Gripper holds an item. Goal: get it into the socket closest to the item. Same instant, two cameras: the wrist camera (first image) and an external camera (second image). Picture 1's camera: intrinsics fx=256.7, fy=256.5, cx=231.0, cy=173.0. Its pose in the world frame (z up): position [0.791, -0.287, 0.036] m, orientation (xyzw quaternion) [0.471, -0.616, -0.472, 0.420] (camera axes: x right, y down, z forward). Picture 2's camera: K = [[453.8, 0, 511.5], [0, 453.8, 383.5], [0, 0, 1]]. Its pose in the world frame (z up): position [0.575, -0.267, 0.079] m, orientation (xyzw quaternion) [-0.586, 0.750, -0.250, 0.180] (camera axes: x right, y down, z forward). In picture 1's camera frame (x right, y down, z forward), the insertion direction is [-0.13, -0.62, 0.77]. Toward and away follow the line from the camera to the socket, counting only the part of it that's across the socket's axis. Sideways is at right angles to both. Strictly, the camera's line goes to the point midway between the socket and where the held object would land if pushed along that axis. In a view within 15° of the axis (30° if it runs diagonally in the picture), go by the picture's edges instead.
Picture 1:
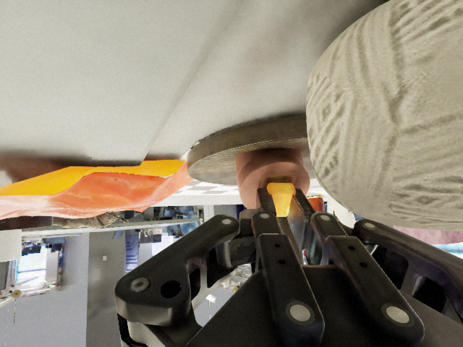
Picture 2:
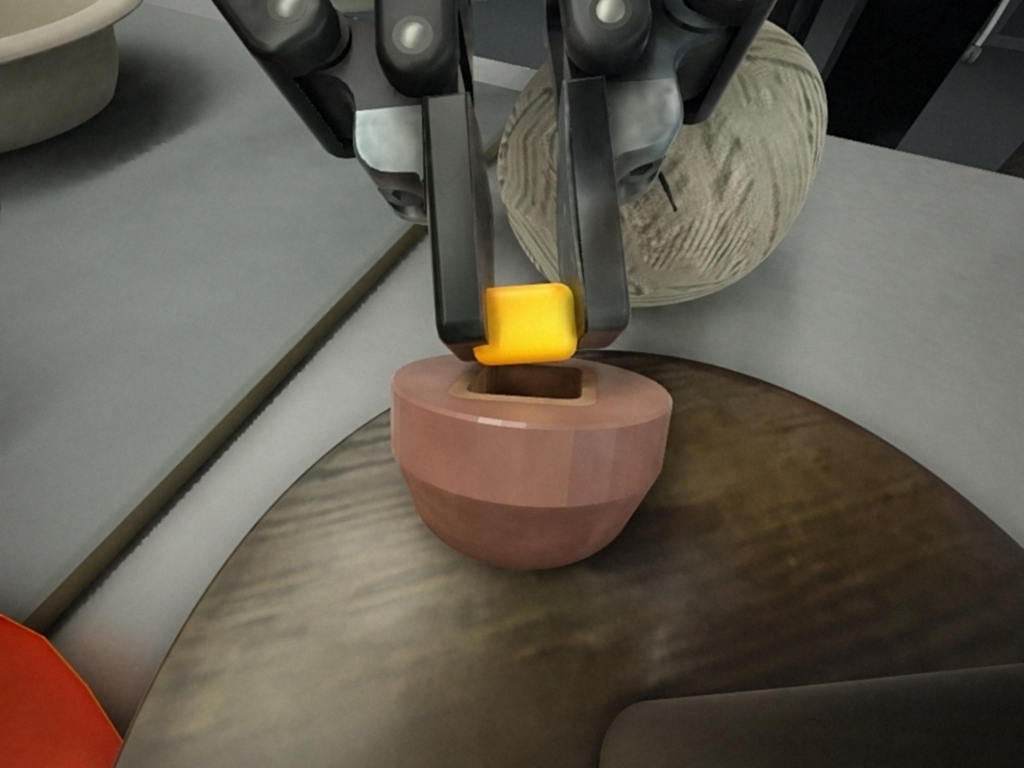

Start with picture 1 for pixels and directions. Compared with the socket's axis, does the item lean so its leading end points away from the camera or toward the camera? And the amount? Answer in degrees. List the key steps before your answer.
If it were straight, the item would be seen about 47° from end-on
It's seen about 39° from end-on
Its tail end leans 47 - 39 = 8° toward the camera, so its leading end points away from the camera
So: Away, 8°
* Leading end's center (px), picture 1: (277, 194)
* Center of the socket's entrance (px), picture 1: (275, 190)
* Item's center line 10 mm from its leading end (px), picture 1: (279, 204)
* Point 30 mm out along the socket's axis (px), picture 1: (289, 225)
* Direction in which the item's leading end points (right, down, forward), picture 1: [0.02, -0.56, 0.83]
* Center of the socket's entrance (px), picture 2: (530, 378)
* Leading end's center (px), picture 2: (532, 358)
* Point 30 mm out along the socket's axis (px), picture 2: (544, 195)
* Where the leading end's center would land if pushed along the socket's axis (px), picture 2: (531, 378)
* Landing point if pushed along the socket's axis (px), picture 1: (275, 190)
